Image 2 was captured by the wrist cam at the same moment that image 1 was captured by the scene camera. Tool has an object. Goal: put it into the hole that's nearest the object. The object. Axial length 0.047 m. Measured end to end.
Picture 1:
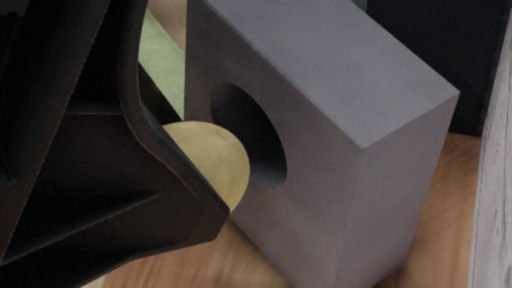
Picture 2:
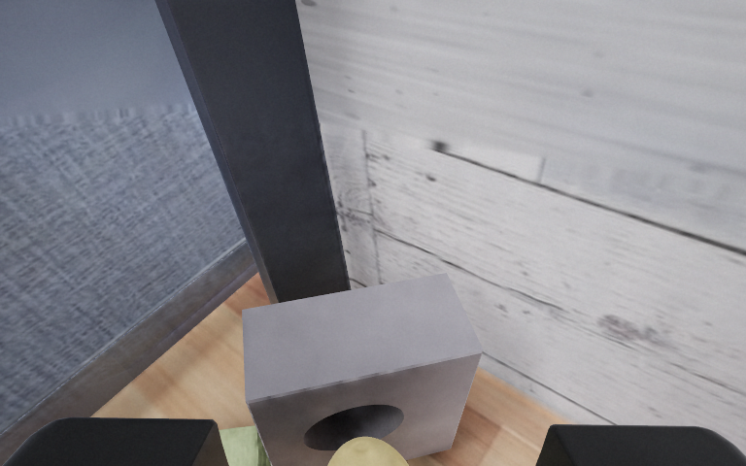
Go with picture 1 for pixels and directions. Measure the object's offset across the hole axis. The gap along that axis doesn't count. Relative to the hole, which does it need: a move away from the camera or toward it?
toward
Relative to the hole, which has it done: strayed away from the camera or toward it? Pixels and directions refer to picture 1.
away
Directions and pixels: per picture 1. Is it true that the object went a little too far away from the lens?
Yes
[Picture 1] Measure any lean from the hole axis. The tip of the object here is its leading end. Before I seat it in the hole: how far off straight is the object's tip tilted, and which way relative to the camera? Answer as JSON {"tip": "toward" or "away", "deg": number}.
{"tip": "away", "deg": 3}
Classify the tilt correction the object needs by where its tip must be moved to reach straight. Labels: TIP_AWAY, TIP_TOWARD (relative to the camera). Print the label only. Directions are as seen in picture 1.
TIP_TOWARD
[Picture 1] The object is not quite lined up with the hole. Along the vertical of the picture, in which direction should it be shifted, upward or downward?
Upward
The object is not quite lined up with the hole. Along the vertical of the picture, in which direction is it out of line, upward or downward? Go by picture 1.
Downward
